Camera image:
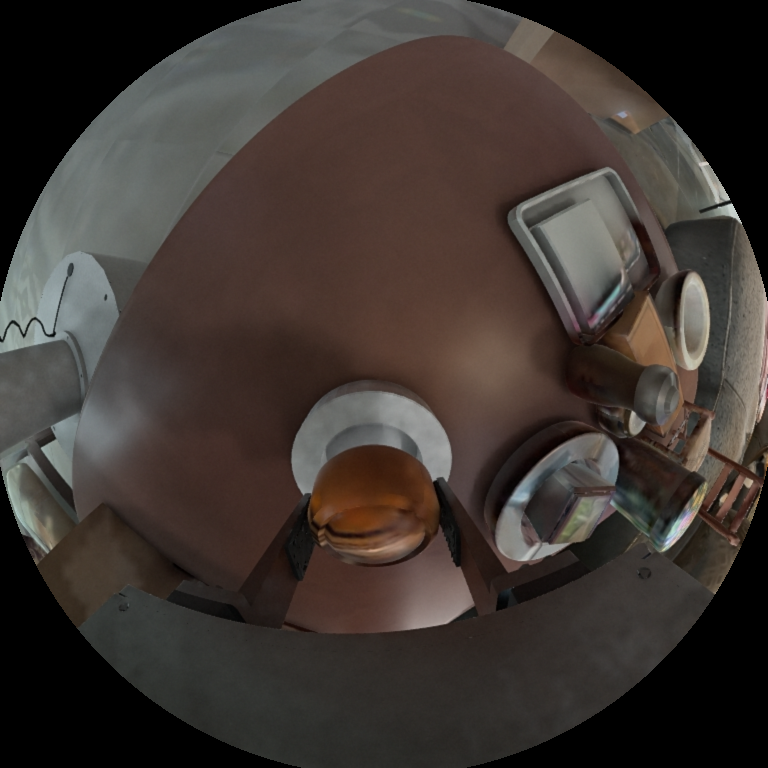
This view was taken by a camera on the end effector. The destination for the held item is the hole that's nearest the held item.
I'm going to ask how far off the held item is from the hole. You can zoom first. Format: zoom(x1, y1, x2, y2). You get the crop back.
zoom(270, 350, 480, 560)
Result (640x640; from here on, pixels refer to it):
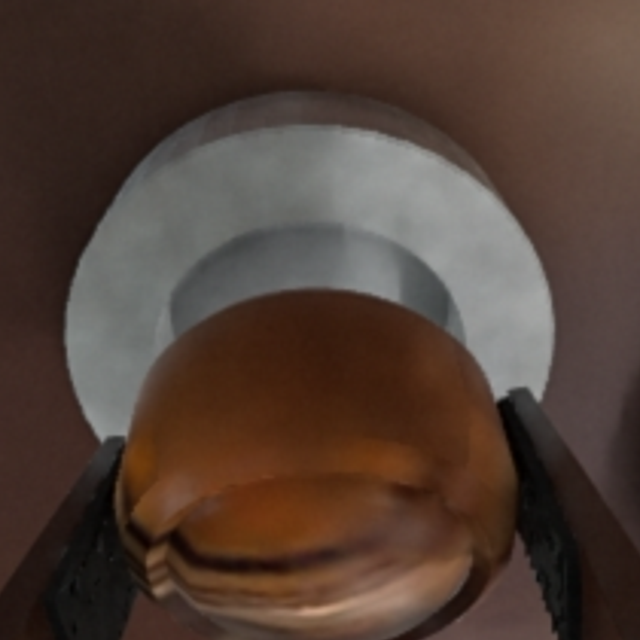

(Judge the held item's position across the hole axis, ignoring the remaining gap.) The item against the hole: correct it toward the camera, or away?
away

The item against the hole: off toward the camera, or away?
toward the camera

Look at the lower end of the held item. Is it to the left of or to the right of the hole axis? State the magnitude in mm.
Right, 1 mm

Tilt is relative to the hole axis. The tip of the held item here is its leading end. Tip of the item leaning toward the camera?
Yes

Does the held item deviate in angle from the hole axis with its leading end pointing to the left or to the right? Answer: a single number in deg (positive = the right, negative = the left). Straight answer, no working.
0
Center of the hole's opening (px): [310, 366]
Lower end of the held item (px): [315, 418]
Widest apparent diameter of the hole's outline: 313 px
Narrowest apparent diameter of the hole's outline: 262 px
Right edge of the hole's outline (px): [466, 359]
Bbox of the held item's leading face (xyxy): [150, 284, 480, 520]
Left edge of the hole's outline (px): [154, 366]
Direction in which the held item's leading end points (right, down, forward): [-0.05, -0.38, 0.92]
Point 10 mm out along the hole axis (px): [311, 389]
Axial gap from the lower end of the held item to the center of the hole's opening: 32 mm
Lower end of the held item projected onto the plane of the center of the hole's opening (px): [312, 337]
